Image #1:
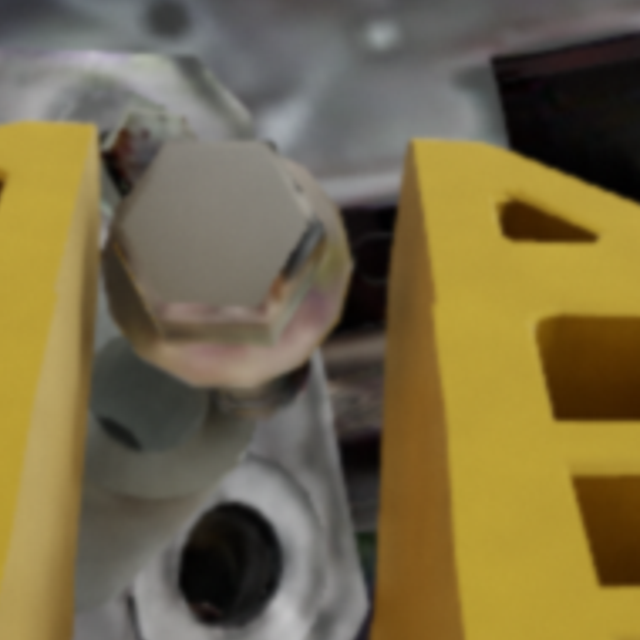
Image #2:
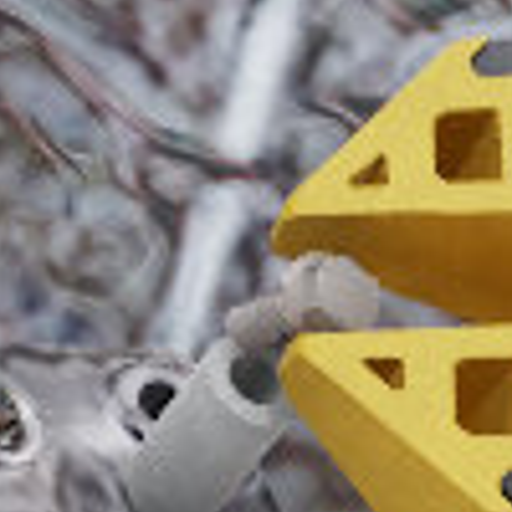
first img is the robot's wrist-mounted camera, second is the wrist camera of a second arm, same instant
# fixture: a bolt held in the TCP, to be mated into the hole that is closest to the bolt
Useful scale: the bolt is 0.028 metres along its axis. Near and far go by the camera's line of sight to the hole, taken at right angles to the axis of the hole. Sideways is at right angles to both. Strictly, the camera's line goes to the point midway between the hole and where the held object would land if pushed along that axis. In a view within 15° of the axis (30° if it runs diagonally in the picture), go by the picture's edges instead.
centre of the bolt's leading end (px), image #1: (257, 372)
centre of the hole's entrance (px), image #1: (147, 391)
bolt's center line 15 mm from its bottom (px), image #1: (238, 304)
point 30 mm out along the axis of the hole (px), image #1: (284, 181)
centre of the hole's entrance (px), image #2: (253, 379)
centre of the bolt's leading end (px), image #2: (242, 330)
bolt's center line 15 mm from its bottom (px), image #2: (300, 309)
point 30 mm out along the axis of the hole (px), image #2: (342, 261)
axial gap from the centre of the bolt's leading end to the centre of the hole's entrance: 2 mm
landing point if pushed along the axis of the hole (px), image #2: (237, 337)
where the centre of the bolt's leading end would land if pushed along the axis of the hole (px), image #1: (249, 383)
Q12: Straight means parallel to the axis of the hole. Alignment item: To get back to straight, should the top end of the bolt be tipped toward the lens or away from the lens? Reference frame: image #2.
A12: The top end should be tipped 12° away from the lens.
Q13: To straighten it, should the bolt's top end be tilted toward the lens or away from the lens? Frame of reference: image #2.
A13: Away from the lens, 12 degrees.
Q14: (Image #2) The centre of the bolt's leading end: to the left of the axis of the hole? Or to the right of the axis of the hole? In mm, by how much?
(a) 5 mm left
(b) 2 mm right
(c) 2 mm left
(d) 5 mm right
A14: a
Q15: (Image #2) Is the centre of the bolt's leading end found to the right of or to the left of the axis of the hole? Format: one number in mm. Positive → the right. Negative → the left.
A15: -5
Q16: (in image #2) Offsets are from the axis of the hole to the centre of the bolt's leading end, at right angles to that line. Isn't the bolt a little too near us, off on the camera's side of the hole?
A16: No
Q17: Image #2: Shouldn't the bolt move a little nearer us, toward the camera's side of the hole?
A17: Yes
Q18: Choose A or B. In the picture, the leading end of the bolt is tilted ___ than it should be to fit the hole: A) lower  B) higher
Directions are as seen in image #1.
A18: B
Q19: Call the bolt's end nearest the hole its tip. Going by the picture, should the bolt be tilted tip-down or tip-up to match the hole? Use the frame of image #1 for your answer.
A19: tip-down
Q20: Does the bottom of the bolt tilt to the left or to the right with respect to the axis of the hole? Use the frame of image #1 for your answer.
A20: right
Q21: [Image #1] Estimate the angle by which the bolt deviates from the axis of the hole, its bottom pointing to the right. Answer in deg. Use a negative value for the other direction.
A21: +21
